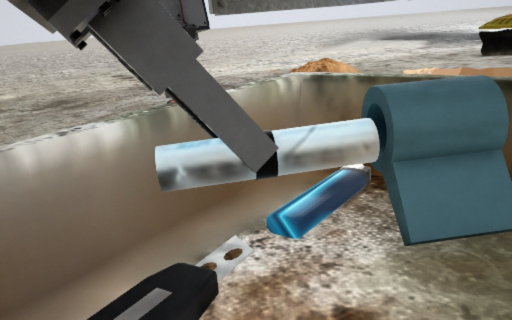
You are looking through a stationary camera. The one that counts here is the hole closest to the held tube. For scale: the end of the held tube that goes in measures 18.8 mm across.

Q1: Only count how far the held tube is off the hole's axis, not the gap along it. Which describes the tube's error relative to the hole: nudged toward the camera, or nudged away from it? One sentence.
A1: It's nudged away from the camera.
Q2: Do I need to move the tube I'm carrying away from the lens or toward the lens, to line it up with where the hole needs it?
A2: I need to move it toward the lens.
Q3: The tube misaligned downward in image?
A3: Yes
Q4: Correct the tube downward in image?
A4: No
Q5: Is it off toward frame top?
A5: No
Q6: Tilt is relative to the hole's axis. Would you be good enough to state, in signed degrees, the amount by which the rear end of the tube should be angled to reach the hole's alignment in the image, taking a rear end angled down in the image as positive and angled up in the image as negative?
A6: -2°
